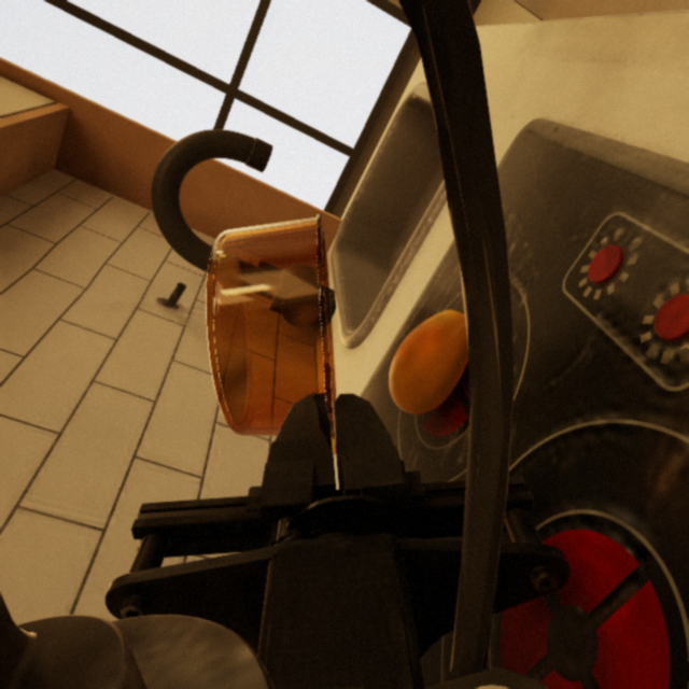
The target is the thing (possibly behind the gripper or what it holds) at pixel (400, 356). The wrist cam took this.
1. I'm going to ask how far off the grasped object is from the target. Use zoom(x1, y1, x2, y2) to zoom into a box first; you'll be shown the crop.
zoom(160, 90, 540, 470)
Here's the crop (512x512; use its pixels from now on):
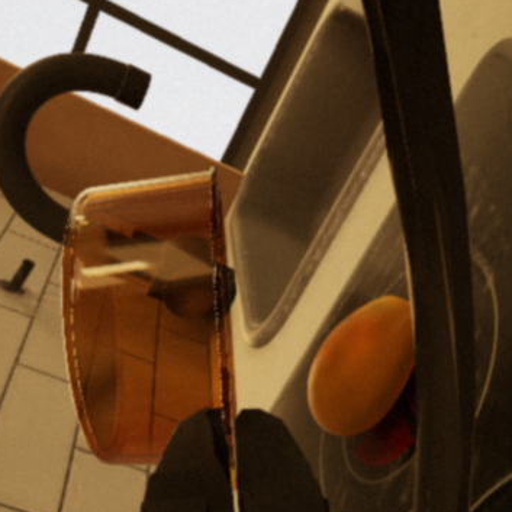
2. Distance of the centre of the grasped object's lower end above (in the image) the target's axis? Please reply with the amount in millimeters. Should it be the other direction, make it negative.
0
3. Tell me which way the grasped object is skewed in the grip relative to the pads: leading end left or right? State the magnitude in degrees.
right, 90 degrees
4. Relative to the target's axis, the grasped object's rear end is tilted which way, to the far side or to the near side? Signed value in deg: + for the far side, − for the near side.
15
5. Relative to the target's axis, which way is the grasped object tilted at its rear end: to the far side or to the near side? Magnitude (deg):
far side, 15 degrees
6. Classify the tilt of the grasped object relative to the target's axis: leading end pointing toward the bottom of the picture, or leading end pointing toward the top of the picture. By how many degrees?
up, 26 degrees
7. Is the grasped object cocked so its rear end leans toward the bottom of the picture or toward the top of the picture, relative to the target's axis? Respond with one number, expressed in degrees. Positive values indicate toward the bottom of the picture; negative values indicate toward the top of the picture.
26
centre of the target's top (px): [322, 358]
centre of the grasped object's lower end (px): [228, 318]
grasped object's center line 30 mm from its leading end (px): [123, 325]
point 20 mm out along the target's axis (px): [262, 334]
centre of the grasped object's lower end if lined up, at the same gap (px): [227, 319]
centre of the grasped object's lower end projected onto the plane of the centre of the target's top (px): [323, 357]
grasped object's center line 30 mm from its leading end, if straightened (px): [129, 277]
